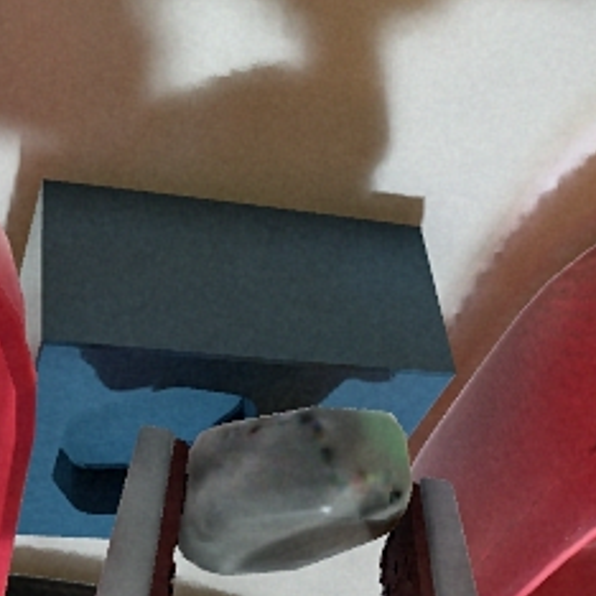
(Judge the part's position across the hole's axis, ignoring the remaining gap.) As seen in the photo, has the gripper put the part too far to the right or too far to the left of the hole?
It has put it too far to the right.
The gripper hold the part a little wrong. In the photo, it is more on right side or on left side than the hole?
Right side
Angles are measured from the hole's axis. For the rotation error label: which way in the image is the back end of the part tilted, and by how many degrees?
Left, 2°
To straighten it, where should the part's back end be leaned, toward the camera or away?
It should be leaned toward the camera.
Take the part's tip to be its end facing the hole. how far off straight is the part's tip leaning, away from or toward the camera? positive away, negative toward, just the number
-12°
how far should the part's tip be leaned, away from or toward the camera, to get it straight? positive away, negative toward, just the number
+12°
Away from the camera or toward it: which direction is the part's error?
Toward the camera.
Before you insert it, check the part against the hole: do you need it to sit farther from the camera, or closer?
Farther
